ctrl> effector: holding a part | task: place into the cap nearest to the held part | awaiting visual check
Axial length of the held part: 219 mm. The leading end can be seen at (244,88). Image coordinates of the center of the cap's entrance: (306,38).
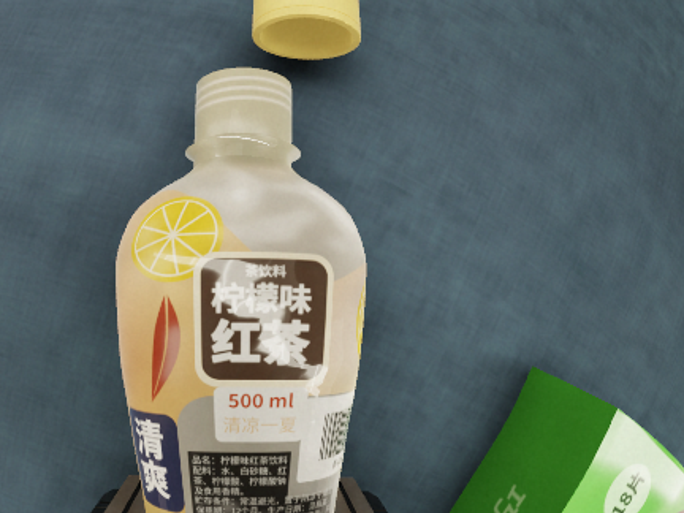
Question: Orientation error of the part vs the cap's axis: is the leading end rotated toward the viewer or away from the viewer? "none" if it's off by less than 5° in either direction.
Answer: none
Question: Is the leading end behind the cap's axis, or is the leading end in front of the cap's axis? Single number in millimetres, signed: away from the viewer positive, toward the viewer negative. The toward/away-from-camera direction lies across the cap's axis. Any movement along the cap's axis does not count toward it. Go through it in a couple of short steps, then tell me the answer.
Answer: Leading end at (244,88), cap at (306,38)
Gap along the axis ≈ 19.3 mm
Pushed straight in, it lands at (245,32)
Its miss has a component of 5.2 px toward the viewer
Scale that way ≈ 1.51 px/mm
Offset = 5.2 / 1.51 = 3.4 mm
=> -3.4
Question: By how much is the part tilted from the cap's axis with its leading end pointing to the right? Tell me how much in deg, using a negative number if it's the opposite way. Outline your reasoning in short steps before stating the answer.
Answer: Leading end at (244,88)
50 mm back along its center line: (241,256)
If it were straight, that would be at (241,257)
The difference has a component of 0.5 px to the right
At about 3.74 px/mm, that's 0.5 / 3.74 = 0.1 mm
Its rear end leans asin(0.1 / 50) = 0° that way
=> 0
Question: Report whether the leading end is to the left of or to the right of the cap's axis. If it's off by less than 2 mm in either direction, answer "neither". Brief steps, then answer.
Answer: Leading end at (244,88), cap at (306,38)
Gap along the axis ≈ 19.3 mm
Pushed straight in, it lands at (245,32)
Its miss has a component of 61.7 px to the left
Scale that way ≈ 3.58 px/mm
Offset = 61.7 / 3.58 = 17.2 mm
=> left
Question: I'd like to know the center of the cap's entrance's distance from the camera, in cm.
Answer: 14.9 cm
